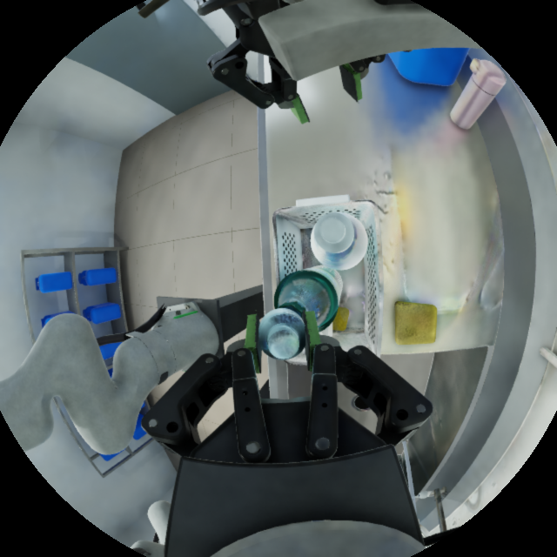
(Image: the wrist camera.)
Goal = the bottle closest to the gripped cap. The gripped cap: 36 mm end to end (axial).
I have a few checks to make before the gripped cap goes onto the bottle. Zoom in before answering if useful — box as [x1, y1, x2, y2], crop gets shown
[220, 270, 330, 380]
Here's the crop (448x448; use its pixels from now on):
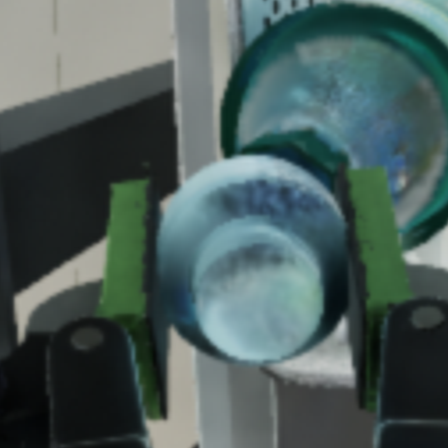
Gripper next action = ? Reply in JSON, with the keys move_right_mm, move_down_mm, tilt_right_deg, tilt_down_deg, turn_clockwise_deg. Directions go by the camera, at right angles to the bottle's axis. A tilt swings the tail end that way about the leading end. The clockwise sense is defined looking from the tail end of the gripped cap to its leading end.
{"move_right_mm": -3.4, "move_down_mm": 0.7, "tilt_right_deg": -20, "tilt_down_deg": 5, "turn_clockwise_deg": 0}
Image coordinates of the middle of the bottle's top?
(278, 204)
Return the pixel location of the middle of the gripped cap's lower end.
(252, 245)
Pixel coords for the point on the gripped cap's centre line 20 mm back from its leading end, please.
(255, 275)
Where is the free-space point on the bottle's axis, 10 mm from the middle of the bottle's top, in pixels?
(264, 217)
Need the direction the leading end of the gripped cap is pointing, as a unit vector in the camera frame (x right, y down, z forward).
[-0.01, -0.01, 1.00]
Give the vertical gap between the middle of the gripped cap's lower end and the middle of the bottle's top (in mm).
28.8
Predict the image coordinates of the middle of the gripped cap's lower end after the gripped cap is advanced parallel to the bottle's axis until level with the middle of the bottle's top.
(293, 202)
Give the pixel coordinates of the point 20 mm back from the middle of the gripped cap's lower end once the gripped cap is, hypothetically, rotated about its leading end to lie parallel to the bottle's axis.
(214, 283)
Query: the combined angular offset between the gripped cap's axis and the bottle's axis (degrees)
20
